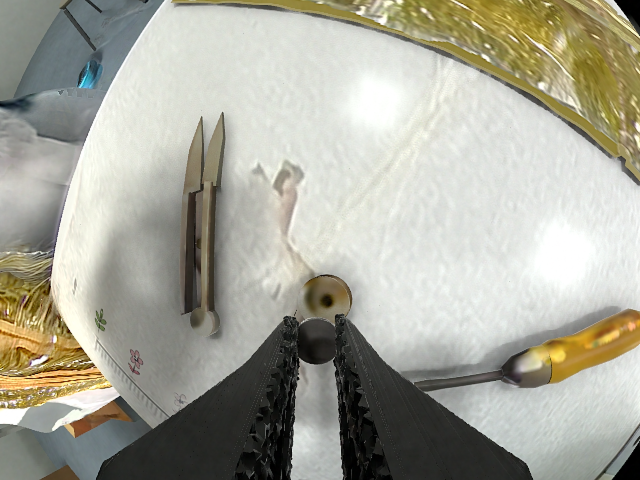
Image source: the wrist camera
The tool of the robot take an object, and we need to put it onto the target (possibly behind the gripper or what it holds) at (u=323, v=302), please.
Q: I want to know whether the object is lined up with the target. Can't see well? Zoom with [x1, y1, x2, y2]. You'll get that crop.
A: [270, 240, 410, 380]
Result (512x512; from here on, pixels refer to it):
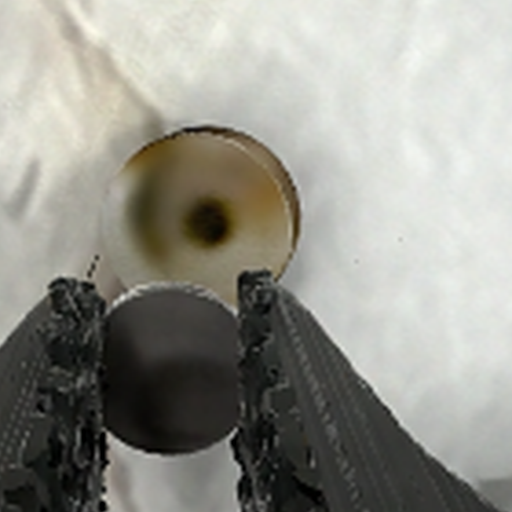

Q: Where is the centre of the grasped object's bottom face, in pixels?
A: x=170, y=363

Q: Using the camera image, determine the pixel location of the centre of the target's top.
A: x=194, y=229

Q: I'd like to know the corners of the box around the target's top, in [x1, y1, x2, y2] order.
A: [101, 133, 290, 322]

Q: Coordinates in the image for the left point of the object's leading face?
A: x=84, y=361

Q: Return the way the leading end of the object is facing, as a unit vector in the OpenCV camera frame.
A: [0.00, 0.09, 1.00]

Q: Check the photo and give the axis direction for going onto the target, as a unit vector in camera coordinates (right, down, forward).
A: [0.25, 0.00, 0.97]

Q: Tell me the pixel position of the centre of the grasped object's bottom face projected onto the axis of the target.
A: x=134, y=281

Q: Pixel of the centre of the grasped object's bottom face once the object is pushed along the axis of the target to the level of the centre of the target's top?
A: x=223, y=297

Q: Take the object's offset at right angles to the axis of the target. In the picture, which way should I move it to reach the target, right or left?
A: left

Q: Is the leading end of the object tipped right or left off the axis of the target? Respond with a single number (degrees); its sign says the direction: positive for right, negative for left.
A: -14

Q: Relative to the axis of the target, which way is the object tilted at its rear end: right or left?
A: right

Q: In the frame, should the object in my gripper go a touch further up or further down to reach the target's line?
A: up

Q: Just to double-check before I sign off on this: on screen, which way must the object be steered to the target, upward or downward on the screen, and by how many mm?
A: Upward, 8.4 mm

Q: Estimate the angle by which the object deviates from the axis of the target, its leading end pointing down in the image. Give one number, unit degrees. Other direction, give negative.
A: 5
